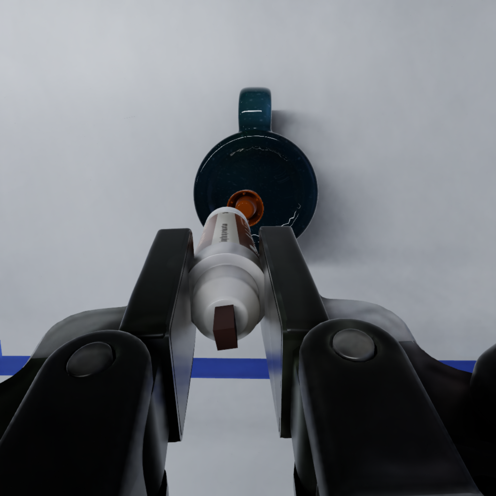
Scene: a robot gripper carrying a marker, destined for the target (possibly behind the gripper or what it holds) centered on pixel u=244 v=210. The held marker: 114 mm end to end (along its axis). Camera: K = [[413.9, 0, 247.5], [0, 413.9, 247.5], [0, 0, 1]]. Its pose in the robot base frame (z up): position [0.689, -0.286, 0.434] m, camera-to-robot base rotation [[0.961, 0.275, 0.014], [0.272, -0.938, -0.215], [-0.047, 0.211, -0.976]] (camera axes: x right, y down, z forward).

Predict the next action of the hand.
Tilt the marker's rear end 5° left, pivoting on its leading end. Shift the marker 5.8 mm right and 4.3 mm up in the image. Then guide it straight on.

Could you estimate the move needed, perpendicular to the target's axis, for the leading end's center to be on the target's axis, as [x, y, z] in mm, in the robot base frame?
[4.4, 5.7, 0.0]

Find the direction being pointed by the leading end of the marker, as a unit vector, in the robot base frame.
[-0.09, -0.05, -1.00]

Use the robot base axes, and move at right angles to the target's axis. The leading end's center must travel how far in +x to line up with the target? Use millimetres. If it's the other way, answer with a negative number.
+4.4
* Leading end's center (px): [226, 228]
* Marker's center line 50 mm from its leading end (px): [226, 252]
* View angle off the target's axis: 8°

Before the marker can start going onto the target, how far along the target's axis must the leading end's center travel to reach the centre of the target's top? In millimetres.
Hard to tell when looking along the axis: probably 15 to 35 mm. A look from the side would settle it.
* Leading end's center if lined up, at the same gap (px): [240, 218]
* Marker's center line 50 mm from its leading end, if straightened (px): [210, 256]
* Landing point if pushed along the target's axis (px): [232, 219]
